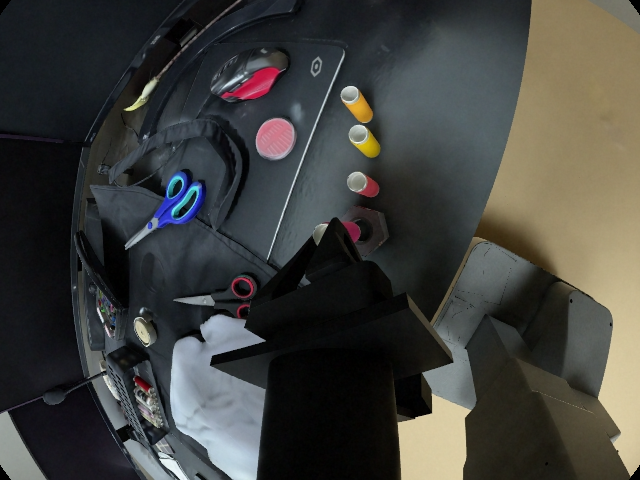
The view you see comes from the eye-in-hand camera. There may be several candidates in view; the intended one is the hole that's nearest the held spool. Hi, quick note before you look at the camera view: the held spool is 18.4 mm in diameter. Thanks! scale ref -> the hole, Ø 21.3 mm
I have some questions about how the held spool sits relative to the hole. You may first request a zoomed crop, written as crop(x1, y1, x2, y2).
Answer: crop(320, 190, 420, 290)
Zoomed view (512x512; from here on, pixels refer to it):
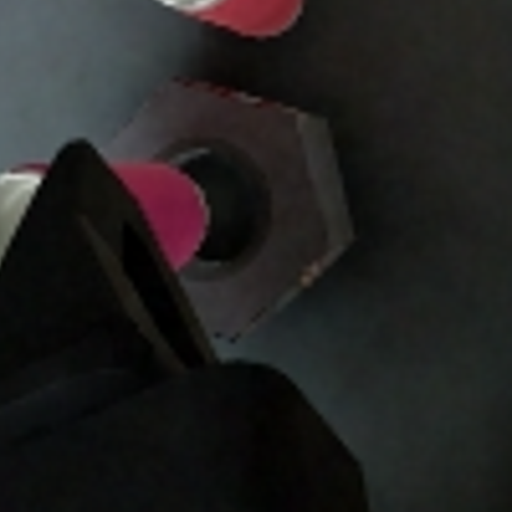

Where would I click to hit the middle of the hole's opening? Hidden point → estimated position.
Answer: (201, 209)

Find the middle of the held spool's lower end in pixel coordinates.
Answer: (160, 217)

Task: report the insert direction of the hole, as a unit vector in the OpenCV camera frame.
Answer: [0.39, -0.07, 0.92]

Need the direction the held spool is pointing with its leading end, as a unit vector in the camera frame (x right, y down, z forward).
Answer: [0.42, -0.07, 0.90]

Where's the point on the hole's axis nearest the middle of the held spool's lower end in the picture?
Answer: (170, 214)

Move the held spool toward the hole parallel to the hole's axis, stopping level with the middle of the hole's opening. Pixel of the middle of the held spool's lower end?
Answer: (191, 212)
